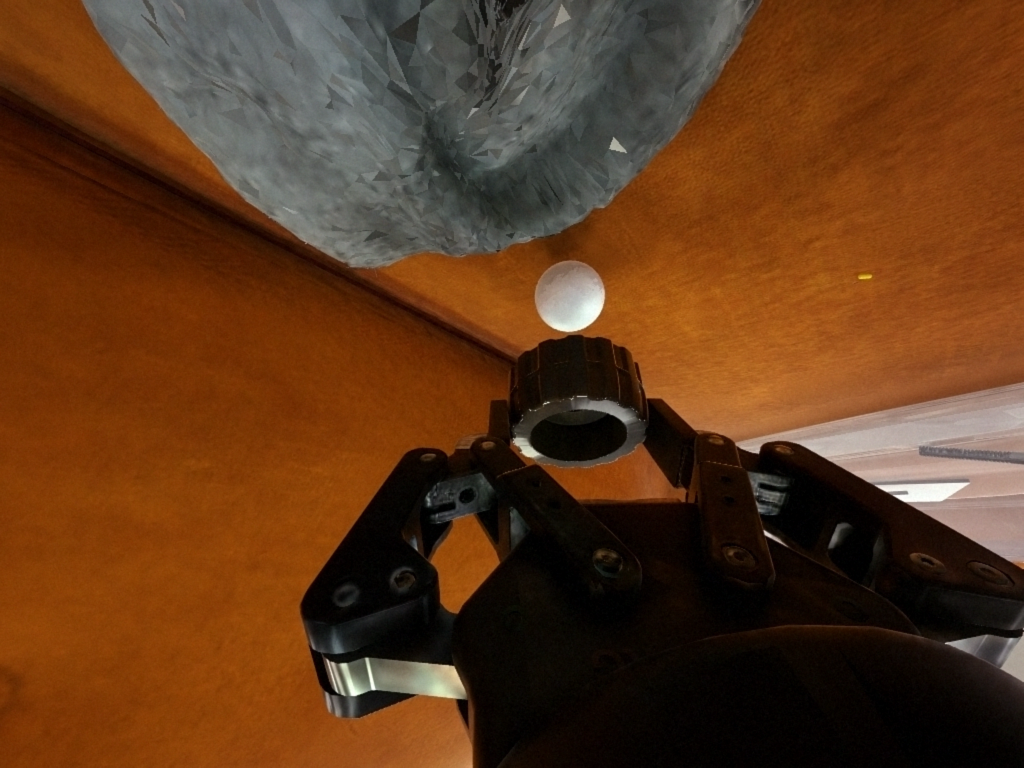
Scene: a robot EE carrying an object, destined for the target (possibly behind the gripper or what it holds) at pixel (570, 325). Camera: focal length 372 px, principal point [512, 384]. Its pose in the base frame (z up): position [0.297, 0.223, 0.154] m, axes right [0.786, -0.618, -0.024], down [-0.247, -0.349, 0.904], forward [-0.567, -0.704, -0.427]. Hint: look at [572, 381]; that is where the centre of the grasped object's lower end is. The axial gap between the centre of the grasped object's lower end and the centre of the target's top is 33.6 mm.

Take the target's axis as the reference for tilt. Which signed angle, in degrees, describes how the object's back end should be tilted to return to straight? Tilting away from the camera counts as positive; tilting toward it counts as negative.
+14°

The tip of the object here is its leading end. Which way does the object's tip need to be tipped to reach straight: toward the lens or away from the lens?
Toward the lens, by 14°.

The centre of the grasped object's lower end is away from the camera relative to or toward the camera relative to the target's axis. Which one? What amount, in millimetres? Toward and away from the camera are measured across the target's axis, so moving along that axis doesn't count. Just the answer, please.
toward, 2.7 mm

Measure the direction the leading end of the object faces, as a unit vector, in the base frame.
[-0.15, -0.20, -0.97]

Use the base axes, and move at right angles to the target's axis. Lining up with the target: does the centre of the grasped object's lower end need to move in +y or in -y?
-y

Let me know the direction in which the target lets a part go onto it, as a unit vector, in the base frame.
[0.00, 0.00, -1.00]

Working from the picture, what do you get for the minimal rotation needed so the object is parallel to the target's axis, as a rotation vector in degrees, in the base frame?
[12, -9, 0]

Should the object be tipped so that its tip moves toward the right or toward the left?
Its tip should move toward the right.

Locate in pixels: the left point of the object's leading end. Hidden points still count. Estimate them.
[508, 386]

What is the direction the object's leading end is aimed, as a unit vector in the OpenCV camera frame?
[0.03, -0.77, 0.64]

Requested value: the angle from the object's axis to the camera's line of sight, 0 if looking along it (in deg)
50°

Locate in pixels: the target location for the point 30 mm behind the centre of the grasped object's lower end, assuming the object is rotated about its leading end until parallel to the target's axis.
[575, 442]

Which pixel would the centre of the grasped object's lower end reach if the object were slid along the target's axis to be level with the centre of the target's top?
[569, 322]
